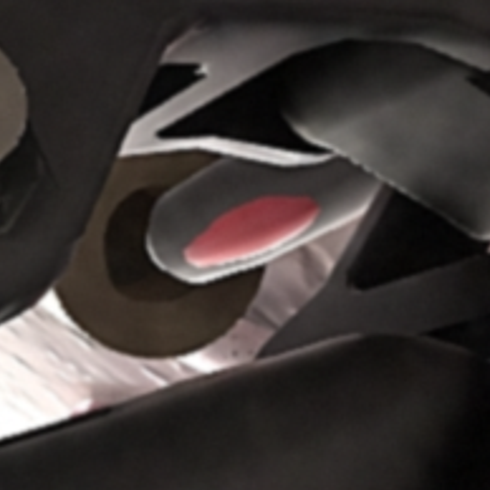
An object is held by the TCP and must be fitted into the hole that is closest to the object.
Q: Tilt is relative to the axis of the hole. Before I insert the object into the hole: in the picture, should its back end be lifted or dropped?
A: Dropped

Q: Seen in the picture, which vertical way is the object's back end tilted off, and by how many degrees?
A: Up, 20°

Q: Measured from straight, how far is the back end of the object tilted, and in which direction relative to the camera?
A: 16°, away from the camera

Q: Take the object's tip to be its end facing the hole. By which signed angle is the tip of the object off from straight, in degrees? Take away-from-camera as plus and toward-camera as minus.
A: -16°
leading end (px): (168, 245)
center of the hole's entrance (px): (160, 243)
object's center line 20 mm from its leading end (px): (233, 214)
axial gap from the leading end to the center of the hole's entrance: 5.0 mm
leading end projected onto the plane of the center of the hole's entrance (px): (161, 243)
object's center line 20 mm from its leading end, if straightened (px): (202, 250)
